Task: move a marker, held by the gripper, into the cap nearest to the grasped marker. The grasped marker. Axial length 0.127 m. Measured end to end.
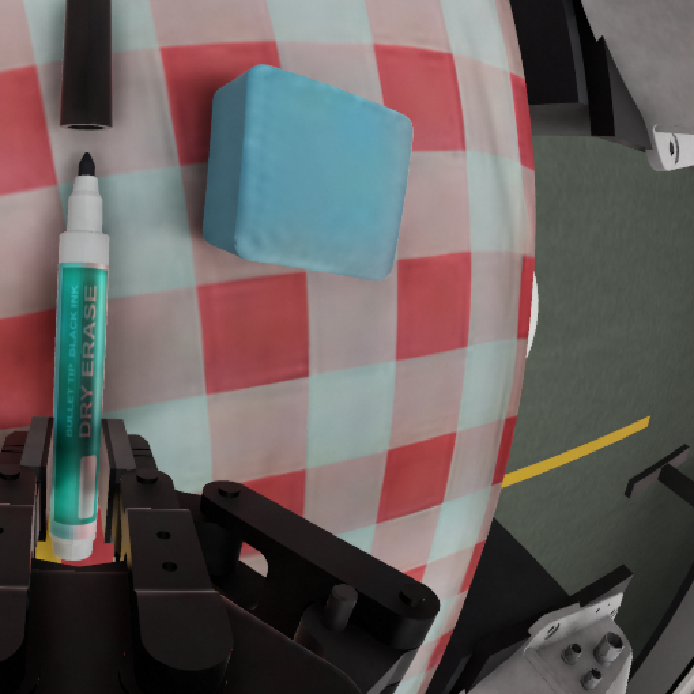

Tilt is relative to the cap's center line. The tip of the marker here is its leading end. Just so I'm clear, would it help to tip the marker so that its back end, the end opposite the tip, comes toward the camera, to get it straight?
No

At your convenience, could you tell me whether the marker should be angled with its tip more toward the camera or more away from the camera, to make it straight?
Toward

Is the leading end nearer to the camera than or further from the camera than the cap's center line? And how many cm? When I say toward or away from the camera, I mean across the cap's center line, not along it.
Can't tell exactly from this view: somewhere between 0.00 cm and 1.40 cm further. I'd look again from closer, or from another side.
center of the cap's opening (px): [85, 127]
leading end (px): [87, 152]
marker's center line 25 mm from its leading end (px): [84, 230]
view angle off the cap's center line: 83°
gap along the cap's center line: 0.78 cm
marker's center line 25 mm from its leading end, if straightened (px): [85, 231]
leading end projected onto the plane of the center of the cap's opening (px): [87, 128]
